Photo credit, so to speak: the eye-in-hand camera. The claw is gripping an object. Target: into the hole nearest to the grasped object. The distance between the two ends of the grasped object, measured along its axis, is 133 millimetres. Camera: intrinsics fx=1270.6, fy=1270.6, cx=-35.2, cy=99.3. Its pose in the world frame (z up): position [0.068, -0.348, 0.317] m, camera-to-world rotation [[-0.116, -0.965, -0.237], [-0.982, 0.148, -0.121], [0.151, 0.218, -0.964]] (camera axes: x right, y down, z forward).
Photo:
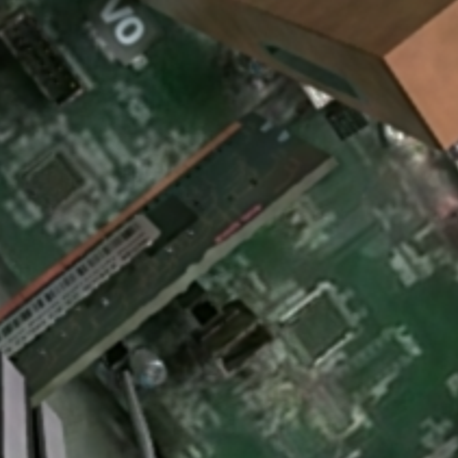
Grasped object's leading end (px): [291, 134]
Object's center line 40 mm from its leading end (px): [85, 300]
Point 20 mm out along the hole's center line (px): [204, 148]
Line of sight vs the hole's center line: 78°
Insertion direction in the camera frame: [0.79, -0.62, -0.02]
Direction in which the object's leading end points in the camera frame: [0.78, -0.63, -0.01]
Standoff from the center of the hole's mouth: 8.7 mm
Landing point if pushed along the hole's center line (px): [336, 99]
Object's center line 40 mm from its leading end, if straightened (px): [82, 297]

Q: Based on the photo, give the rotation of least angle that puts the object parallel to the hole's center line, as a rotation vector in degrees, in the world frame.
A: [-1, 0, -1]

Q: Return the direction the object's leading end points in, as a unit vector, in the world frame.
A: [0.52, -0.86, -0.01]

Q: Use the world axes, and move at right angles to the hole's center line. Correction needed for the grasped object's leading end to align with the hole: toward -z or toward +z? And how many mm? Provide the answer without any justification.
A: -z, 4.6 mm

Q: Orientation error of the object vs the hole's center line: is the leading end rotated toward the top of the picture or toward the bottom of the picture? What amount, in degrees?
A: Up, 1°

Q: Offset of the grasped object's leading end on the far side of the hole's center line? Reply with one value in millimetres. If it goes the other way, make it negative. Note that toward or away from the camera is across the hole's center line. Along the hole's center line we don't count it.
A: -2.2
